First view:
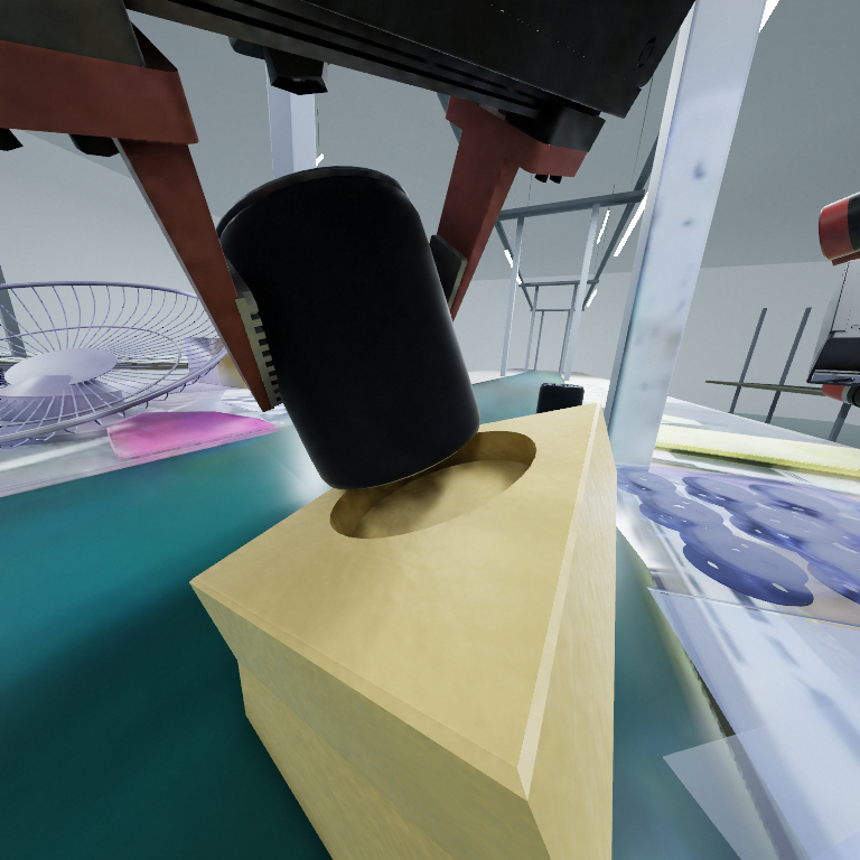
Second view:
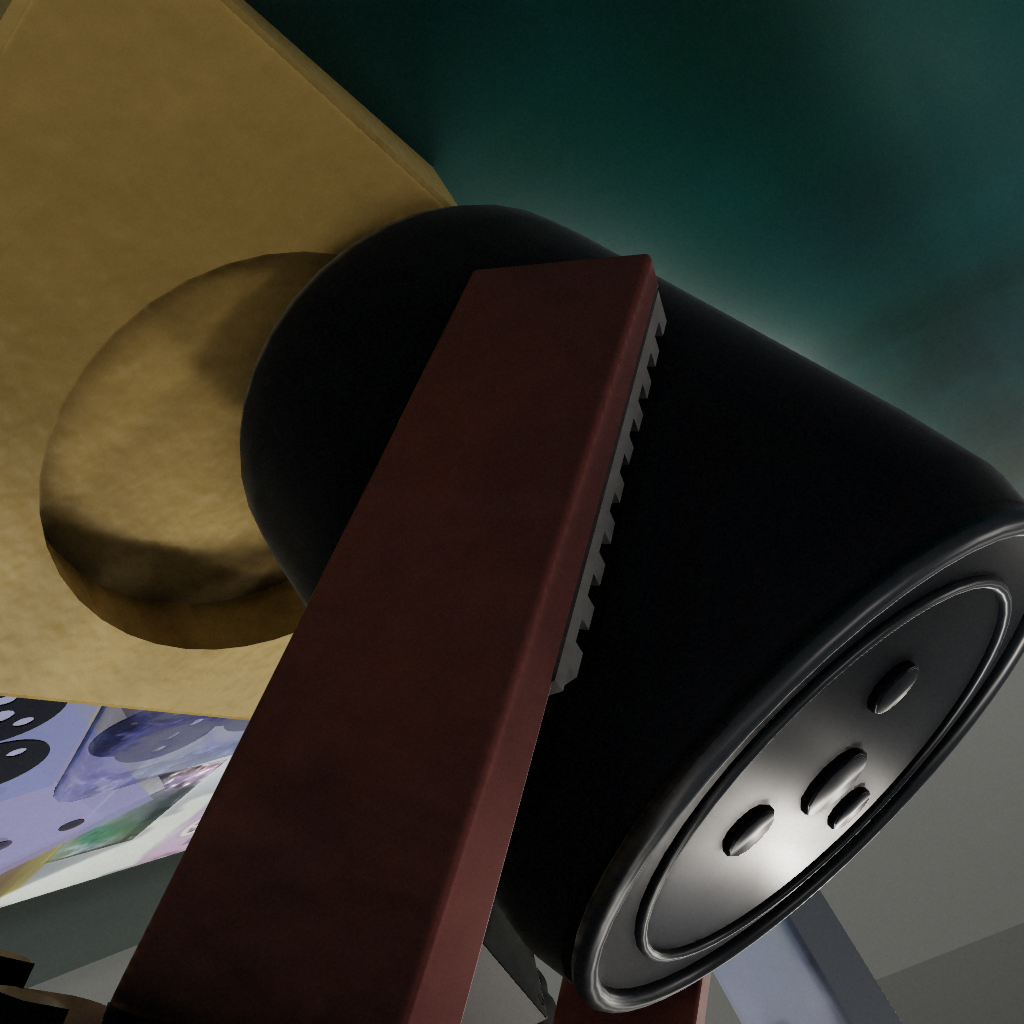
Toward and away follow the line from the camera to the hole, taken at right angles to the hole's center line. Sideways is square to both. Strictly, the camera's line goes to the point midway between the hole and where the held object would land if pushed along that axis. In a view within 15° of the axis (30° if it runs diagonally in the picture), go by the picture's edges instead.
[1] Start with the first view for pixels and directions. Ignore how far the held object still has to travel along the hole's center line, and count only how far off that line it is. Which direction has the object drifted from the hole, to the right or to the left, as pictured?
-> It has drifted to the left.
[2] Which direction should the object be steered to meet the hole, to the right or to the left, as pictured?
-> It should be steered to the right.
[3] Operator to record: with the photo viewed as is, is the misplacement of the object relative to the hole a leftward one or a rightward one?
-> Leftward
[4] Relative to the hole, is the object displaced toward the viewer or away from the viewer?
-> Away from the viewer
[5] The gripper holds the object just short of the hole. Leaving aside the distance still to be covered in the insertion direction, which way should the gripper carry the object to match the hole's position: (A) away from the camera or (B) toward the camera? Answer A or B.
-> B
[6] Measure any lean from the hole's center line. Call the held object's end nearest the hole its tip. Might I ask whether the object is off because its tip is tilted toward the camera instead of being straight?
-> No
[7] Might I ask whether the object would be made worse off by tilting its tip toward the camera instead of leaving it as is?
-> No
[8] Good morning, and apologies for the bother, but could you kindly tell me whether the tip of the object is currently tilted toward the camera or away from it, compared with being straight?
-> Away
